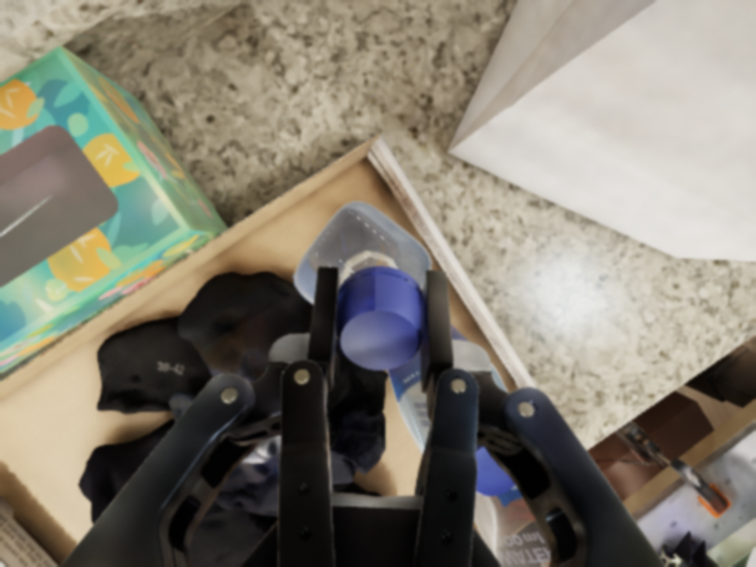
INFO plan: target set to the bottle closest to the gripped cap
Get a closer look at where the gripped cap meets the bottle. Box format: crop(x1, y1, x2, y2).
crop(300, 200, 470, 370)
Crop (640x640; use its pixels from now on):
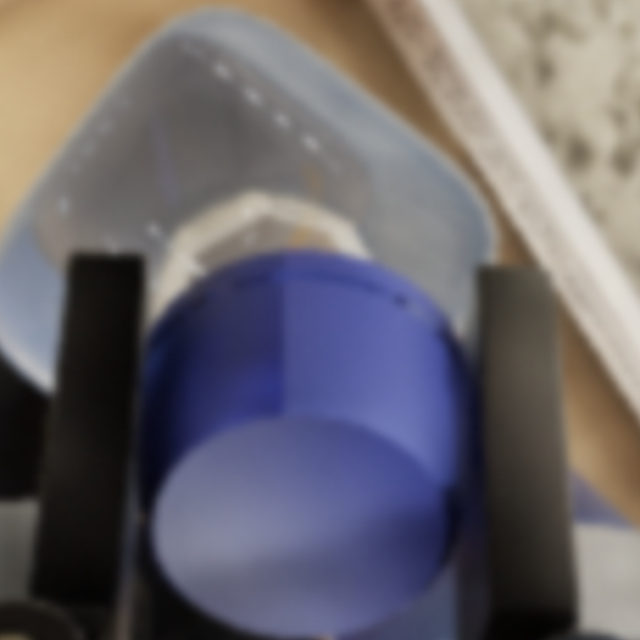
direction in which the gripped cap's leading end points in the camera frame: [0.01, -0.55, 0.83]
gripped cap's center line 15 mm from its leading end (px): [301, 483]
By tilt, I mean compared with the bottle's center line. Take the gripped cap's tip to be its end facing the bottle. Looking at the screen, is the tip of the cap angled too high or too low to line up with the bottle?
Too high
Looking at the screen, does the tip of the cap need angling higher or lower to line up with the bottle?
Lower
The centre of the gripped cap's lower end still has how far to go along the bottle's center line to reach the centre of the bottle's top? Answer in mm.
Unclear when looking along the axis: roughly 15 to 35 mm. A side view would settle it.
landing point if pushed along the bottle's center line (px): [273, 344]
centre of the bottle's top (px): [278, 319]
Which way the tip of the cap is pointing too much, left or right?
It points too much to the right.
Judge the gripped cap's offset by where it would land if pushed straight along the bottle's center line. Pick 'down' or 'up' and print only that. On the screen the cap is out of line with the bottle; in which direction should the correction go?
up
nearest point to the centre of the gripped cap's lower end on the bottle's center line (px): [308, 356]
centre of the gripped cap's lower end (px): [302, 384]
